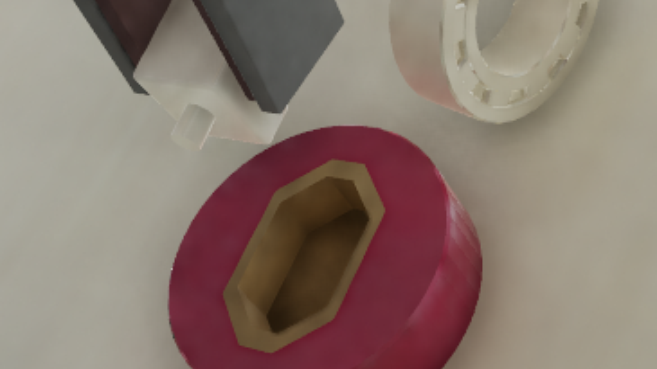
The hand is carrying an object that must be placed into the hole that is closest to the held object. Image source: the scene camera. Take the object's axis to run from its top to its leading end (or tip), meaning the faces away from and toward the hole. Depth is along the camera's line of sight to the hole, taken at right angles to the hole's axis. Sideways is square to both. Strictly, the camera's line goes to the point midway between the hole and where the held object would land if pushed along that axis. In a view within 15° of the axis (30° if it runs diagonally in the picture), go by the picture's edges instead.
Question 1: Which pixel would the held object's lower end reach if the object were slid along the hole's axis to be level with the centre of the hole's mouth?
x=321, y=183
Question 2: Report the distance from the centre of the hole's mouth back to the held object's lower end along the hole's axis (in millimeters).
25.5 mm
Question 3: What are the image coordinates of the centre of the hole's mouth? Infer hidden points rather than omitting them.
x=303, y=252
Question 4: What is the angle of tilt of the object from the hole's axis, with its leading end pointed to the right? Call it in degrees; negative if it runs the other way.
2.9
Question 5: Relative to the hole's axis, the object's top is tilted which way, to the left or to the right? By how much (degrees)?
left, 2.9°
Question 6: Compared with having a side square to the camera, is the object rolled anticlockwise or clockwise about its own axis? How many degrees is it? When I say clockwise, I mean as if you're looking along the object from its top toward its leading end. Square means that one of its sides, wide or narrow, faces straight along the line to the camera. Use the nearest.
anticlockwise, 29.7°
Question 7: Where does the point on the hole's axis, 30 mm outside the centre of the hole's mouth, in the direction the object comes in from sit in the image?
x=215, y=151
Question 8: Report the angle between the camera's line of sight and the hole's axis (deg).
42.7°
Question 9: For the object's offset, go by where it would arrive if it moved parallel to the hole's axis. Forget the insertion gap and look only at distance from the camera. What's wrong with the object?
Too far from the camera.
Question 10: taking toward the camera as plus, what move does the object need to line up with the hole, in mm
+9.6 mm
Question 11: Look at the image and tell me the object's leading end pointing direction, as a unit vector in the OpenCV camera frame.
[0.44, 0.53, 0.72]
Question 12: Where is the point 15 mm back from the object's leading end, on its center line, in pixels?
x=202, y=42
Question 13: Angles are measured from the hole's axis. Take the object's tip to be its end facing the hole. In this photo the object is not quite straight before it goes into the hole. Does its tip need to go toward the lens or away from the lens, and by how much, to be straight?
Toward the lens, 1.9°
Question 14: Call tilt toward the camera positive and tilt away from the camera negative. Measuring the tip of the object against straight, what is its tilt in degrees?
-1.9°
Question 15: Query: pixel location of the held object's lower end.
x=250, y=95
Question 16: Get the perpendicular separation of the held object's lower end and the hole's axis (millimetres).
13.7 mm
